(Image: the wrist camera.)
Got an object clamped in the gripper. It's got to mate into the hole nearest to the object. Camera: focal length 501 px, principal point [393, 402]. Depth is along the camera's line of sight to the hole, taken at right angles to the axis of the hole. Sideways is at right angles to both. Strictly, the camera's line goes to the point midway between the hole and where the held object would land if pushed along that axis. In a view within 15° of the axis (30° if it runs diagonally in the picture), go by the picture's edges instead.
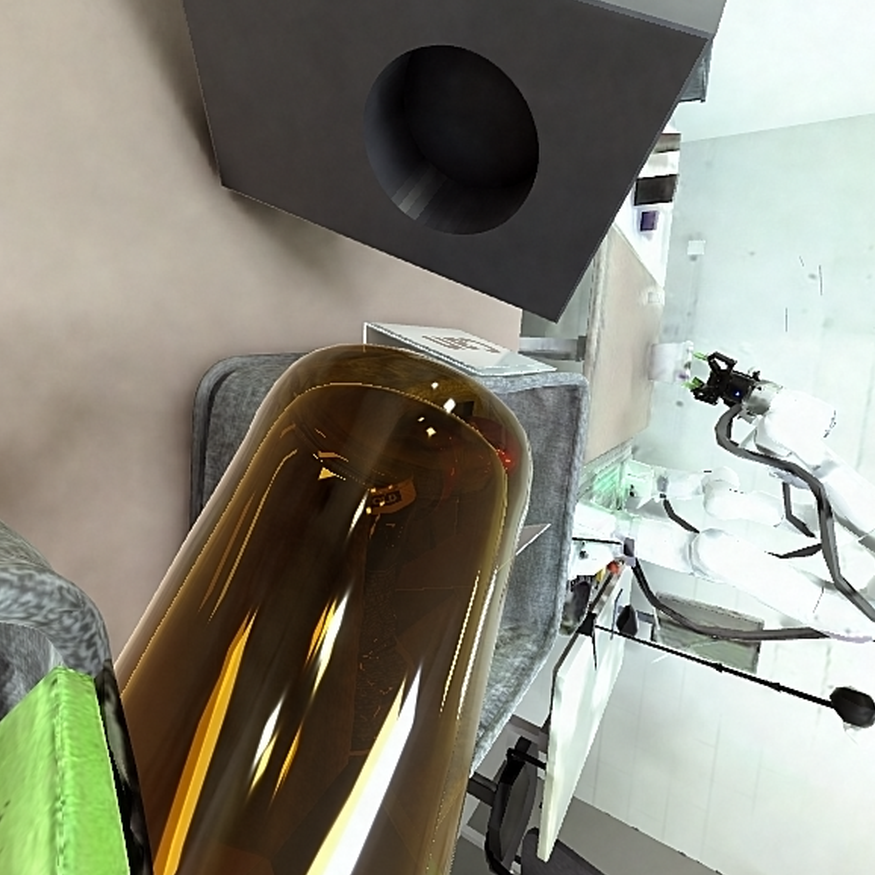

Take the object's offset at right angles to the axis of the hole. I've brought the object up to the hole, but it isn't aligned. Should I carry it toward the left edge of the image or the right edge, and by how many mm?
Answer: The left edge, 28.3 mm
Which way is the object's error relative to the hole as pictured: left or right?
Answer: Right
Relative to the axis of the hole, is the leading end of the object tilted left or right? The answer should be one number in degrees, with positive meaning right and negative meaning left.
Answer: -7.0
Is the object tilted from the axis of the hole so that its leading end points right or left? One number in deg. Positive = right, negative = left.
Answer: -7.0
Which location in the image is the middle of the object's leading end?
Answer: [408, 418]
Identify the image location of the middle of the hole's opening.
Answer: [445, 152]
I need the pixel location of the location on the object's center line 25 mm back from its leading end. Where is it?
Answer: [364, 531]
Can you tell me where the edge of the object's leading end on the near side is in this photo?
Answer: [464, 363]
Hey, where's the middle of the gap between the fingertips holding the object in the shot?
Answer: [199, 765]
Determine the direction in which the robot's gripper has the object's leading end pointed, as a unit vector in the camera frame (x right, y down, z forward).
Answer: [0.33, -0.79, 0.52]
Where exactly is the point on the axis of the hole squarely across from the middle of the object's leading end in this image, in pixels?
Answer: [288, 350]
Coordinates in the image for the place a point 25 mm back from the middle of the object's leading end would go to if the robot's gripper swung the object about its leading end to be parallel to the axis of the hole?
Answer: [349, 523]
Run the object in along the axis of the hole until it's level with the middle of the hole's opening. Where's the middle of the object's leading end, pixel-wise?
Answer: [530, 200]
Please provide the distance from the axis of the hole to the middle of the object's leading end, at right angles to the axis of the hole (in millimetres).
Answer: 28.5
